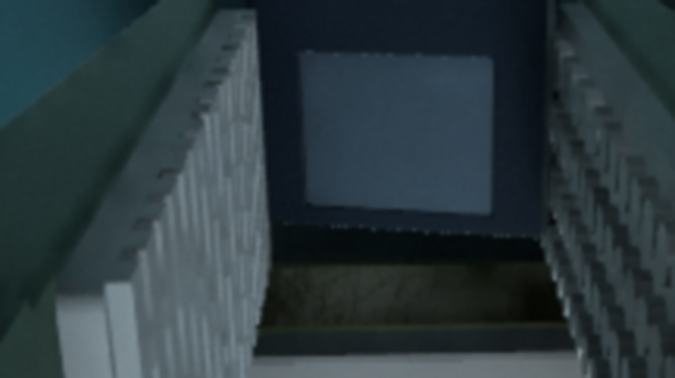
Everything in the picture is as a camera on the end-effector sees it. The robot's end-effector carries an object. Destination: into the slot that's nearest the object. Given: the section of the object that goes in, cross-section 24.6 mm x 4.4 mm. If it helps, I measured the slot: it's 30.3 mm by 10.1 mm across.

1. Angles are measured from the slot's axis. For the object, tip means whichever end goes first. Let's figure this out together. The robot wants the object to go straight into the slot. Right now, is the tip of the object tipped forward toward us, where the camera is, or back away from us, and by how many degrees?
Forward toward us, 11 degrees.
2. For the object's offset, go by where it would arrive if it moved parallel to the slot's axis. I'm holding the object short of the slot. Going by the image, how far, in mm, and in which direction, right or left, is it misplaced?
0.7 mm, left
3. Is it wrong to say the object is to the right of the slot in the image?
Yes
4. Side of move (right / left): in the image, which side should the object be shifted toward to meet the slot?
Right
